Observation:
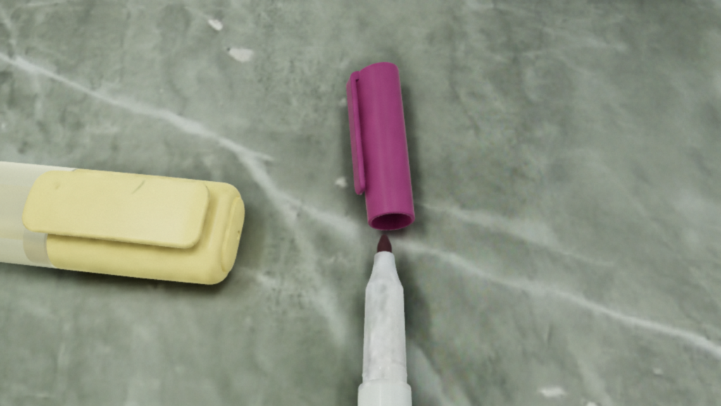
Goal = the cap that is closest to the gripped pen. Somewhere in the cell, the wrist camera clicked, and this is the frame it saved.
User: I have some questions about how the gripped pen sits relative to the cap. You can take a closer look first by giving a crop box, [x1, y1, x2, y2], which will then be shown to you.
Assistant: [320, 180, 520, 380]
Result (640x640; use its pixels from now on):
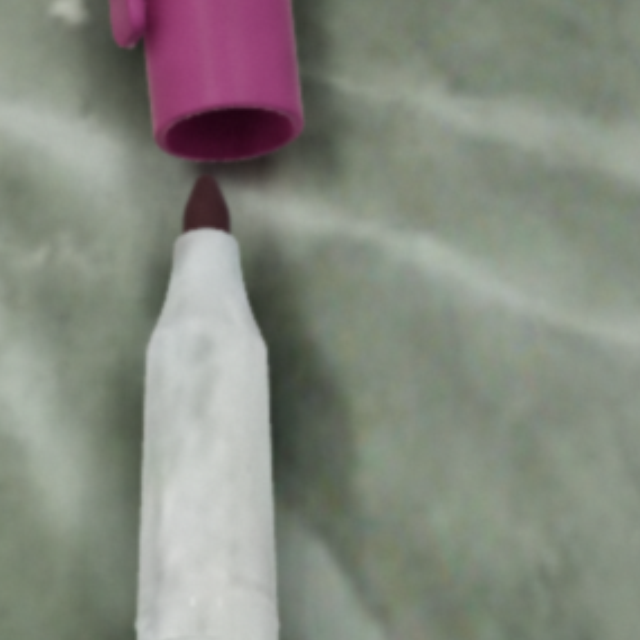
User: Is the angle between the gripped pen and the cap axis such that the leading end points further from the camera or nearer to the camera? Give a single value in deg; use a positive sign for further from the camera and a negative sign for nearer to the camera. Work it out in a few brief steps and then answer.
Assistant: If it were straight, the gripped pen would be seen about 69° from end-on
It's seen about 55° from end-on
Its back end leans 69 - 55 = 14° nearer to the camera, so its leading end points further from the camera
=> 14
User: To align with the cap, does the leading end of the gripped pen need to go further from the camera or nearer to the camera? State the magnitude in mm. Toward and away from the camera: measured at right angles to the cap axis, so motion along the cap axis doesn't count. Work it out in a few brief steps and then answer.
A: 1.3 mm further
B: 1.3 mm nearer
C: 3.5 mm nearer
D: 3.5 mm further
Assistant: Leading end at (206, 177), cap at (229, 134)
Gap along the axis ≈ 4.5 mm
Pushed straight in, it lands at (200, 117)
Its miss has a component of 19.0 px nearer to the camera
Scale that way ≈ 5.46 px/mm
Offset = 19.0 / 5.46 = 3.5 mm
=> D
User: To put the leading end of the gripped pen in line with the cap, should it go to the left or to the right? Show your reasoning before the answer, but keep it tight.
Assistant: Leading end at (206, 177), cap at (229, 134)
Gap along the axis ≈ 4.5 mm
Pushed straight in, it lands at (200, 117)
Its miss has a component of 26.8 px to the left
Scale that way ≈ 14.06 px/mm
Offset = 26.8 / 14.06 = 1.9 mm
=> right
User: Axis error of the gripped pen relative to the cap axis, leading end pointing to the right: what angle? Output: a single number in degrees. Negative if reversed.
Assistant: 4
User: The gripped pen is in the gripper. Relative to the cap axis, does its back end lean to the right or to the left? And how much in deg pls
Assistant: 4° left
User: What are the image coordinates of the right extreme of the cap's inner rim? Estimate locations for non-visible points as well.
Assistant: (294, 127)
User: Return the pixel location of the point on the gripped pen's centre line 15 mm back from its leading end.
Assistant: (206, 367)
